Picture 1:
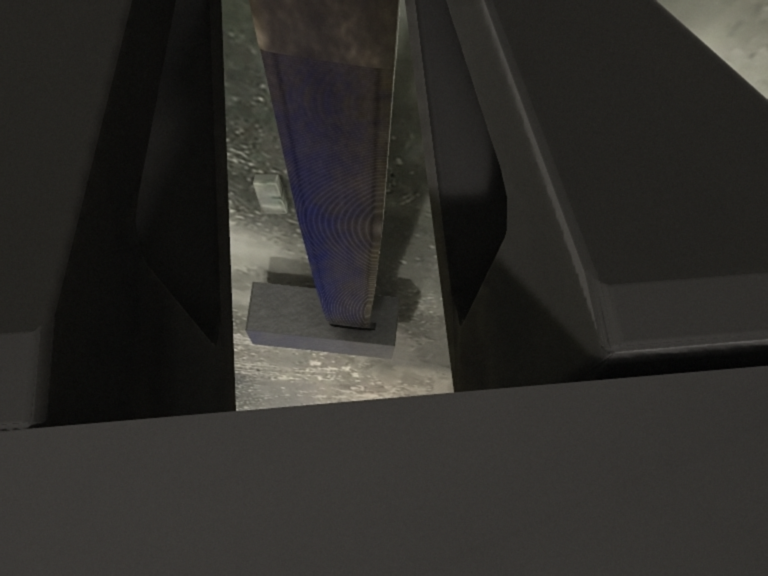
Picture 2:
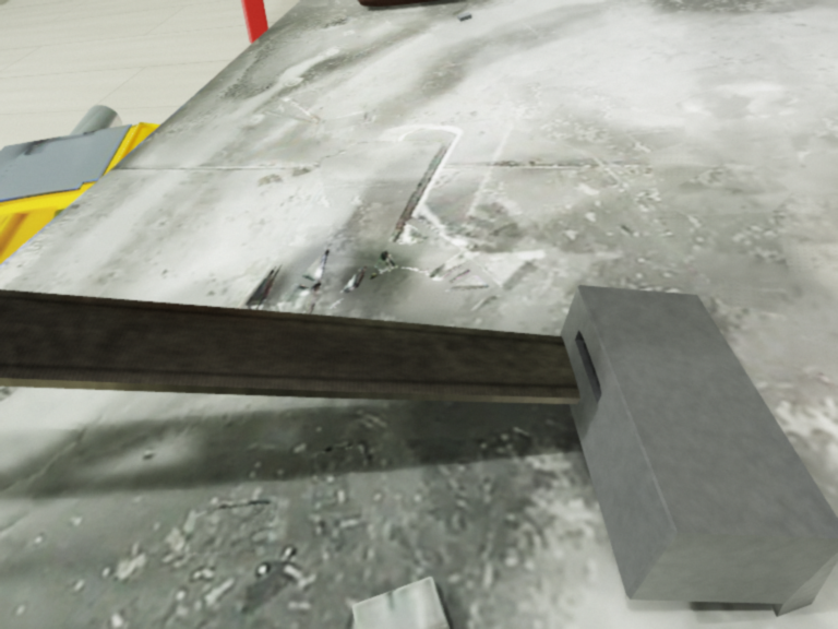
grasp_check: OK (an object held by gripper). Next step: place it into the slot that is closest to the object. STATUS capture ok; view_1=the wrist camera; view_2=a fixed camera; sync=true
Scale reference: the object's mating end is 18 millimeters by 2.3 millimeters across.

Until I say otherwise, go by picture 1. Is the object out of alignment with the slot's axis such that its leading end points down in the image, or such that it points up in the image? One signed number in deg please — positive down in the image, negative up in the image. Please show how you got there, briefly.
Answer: Leading end at (347, 322)
50 mm back along its center line: (344, 290)
If it were straight, that would be at (347, 289)
The difference has a component of 1.0 px down in the image
At about 2.78 px/mm, that's 1.0 / 2.78 = 0.4 mm
Its back end leans asin(0.4 / 50) = 0° that way
Answer: 0

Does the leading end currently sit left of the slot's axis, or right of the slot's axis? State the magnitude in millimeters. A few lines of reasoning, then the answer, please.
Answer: Leading end at (347, 322), slot at (352, 324)
Gap along the axis ≈ 4.5 mm
Pushed straight in, it lands at (347, 324)
Its miss has a component of 4.7 px left
Scale that way ≈ 2.45 px/mm
Offset = 4.7 / 2.45 = 1.9 mm
Answer: Left, 1.9 mm

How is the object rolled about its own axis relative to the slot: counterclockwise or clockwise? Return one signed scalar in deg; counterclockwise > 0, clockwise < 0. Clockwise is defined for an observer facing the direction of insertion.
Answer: -3

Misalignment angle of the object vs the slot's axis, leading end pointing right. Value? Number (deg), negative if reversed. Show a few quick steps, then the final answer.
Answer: Leading end at (347, 322)
50 mm back along its center line: (344, 290)
If it were straight, that would be at (347, 289)
The difference has a component of 2.4 px left
At about 2.89 px/mm, that's 2.4 / 2.89 = 0.8 mm
Its back end leans asin(0.8 / 50) = 1° that way, so its leading end points right
Answer: 1
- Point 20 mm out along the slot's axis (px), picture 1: (352, 313)
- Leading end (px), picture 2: (569, 368)
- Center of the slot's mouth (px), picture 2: (588, 364)
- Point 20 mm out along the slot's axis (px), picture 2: (494, 357)
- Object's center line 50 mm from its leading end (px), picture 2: (324, 352)
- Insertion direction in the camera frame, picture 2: [0.99, 0.07, 0.11]
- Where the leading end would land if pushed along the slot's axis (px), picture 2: (590, 369)

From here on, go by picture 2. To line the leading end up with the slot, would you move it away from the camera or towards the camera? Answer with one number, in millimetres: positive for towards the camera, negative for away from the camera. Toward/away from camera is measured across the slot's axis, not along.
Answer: -1.6

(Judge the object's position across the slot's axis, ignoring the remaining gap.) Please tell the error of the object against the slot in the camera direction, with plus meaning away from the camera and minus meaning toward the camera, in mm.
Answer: -1.6 mm
